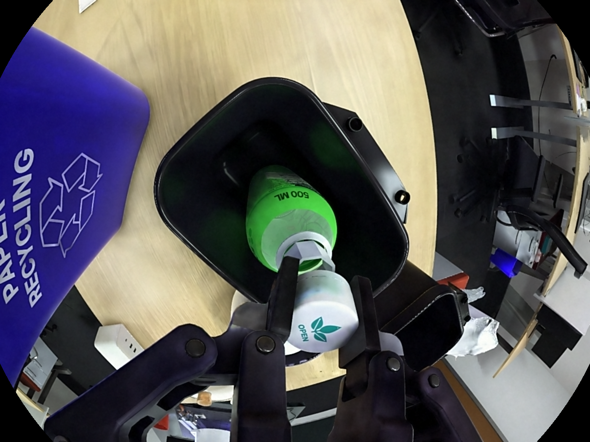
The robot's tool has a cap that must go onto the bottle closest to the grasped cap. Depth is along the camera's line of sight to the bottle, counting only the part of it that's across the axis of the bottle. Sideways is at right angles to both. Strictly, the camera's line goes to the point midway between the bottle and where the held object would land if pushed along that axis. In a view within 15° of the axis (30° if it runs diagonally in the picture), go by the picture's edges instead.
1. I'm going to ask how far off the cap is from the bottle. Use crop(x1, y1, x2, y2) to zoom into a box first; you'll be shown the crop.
crop(260, 220, 400, 360)
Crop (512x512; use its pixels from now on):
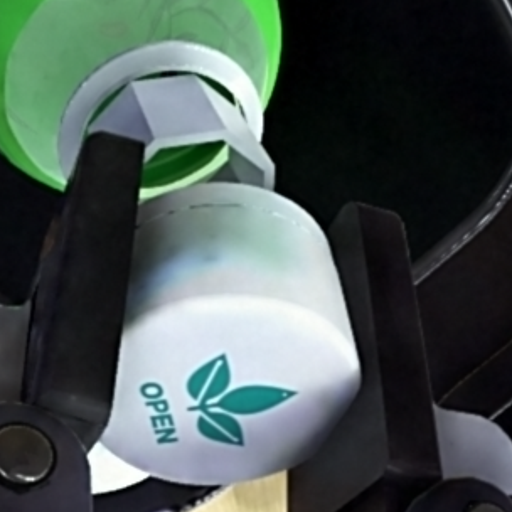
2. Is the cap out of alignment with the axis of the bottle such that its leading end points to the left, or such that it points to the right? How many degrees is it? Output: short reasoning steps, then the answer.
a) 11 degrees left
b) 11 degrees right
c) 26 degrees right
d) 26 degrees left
Leading end at (212, 281)
20 mm back along its center line: (221, 400)
If it were straight, that would be at (261, 396)
The difference has a component of 37.5 px to the left
At about 9.7 px/mm, that's 37.5 / 9.7 = 3.9 mm
Its back end leans asin(3.9 / 20) = 11° that way, so its leading end points to the right
Answer: b
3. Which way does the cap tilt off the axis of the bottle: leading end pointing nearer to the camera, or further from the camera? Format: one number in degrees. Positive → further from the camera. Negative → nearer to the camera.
4
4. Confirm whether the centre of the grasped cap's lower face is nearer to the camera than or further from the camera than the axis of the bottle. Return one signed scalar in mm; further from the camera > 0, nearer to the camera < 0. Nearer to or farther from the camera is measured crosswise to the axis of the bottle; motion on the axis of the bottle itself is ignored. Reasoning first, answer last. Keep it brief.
Leading end at (212, 281), bottle at (192, 208)
Gap along the axis ≈ 12.3 mm
Pushed straight on, it lands at (188, 225)
Its miss has a component of 14.3 px further from the camera
Scale that way ≈ 5.87 px/mm
Offset = 14.3 / 5.87 = 2.4 mm
Answer: 2.4
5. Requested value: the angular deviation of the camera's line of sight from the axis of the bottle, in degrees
37 degrees
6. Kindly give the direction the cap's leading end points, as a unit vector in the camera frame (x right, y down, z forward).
[0.03, -0.34, 0.94]
